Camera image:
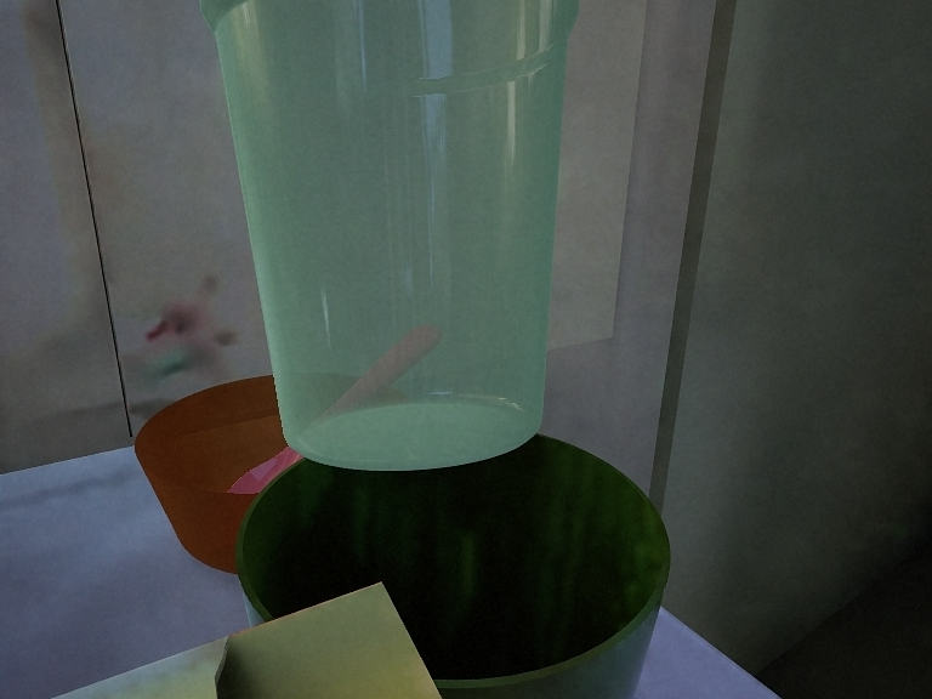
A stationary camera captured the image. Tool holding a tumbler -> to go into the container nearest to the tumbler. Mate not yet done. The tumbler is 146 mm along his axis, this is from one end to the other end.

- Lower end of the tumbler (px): [415, 430]
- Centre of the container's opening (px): [454, 513]
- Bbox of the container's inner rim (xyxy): [243, 425, 663, 680]
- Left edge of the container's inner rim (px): [250, 514]
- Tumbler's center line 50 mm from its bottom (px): [403, 187]
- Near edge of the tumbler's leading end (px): [409, 474]
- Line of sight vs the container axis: 56.3°
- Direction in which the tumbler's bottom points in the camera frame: [0.03, 0.99, 0.15]
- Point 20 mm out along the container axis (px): [456, 415]
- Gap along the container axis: 8.1 mm
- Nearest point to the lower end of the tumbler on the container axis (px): [455, 475]
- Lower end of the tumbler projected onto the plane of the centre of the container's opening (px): [415, 464]
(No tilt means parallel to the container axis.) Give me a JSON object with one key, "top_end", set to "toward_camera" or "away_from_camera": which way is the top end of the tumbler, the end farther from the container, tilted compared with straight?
{"top_end": "away_from_camera"}
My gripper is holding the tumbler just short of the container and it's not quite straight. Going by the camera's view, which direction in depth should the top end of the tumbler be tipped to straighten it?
Toward the camera
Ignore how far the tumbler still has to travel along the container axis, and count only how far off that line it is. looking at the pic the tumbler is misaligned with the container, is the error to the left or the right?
to the left
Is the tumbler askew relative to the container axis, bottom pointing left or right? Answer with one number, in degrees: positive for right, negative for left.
2.8
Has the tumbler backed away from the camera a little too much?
Yes
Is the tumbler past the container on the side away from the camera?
Yes
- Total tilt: 10.2°
